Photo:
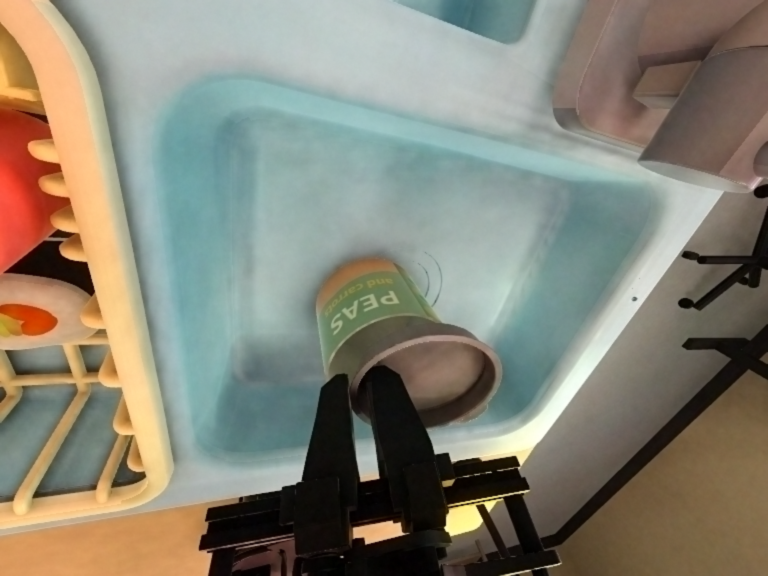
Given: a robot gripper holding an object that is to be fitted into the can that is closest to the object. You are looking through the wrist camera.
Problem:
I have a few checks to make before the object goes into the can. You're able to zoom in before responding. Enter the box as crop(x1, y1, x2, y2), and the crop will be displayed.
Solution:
crop(280, 250, 560, 530)
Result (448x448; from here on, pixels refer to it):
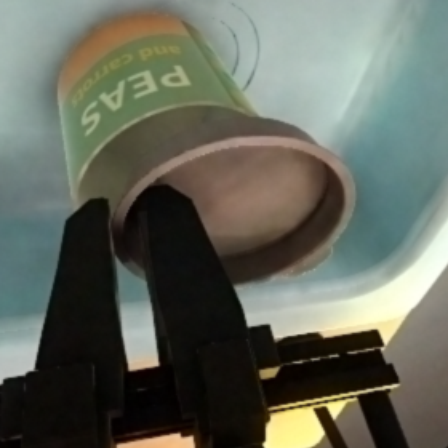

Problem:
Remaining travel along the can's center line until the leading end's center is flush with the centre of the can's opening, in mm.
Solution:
7.8 mm

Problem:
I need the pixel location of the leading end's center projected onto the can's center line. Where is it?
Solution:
(187, 208)

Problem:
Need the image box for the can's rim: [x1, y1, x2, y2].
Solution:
[77, 104, 273, 256]

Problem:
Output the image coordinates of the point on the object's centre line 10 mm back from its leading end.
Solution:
(234, 224)

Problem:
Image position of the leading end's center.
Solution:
(225, 194)

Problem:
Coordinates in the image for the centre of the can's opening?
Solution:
(179, 188)

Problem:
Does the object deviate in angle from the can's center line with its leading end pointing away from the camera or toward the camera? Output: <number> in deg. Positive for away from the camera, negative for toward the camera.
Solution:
-1.1

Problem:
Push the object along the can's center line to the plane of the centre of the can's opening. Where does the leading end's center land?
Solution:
(216, 175)

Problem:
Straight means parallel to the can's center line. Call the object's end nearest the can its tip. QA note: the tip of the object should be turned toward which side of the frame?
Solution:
Left

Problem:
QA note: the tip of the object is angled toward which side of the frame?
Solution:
Right

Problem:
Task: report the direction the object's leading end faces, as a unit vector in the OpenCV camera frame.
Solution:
[-0.13, -0.58, 0.80]

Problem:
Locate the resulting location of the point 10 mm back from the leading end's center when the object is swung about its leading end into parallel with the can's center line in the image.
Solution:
(239, 221)

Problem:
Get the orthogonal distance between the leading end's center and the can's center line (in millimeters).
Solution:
11.5
